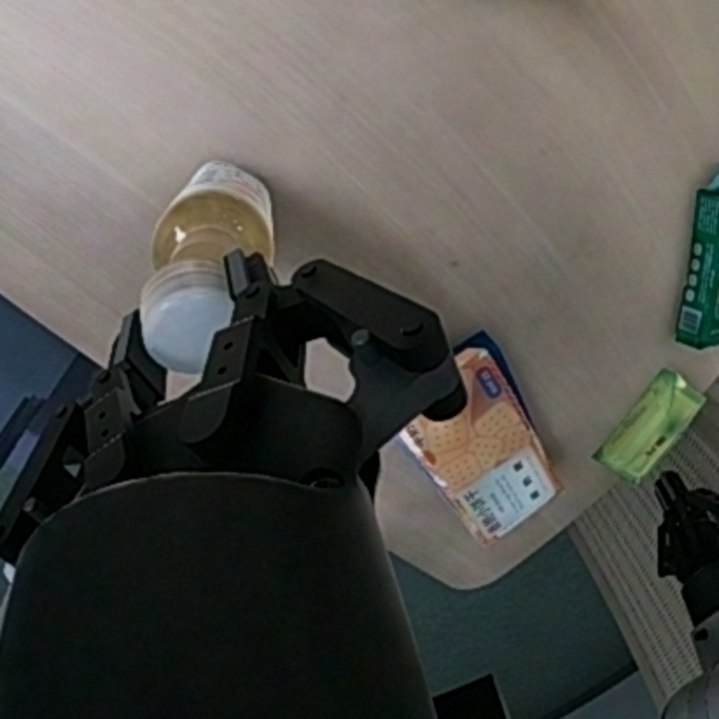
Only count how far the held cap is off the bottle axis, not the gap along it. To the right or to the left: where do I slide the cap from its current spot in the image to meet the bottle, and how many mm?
To the right, 2.6 mm
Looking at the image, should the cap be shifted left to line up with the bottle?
No
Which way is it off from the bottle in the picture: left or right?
Left
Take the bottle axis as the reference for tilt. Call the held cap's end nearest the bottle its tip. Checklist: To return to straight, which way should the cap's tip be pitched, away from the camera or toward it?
The tip should be pitched 12° away from the camera.
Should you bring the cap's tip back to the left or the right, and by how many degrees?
The right, 14°
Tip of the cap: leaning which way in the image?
Left
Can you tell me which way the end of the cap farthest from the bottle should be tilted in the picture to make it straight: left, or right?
Left
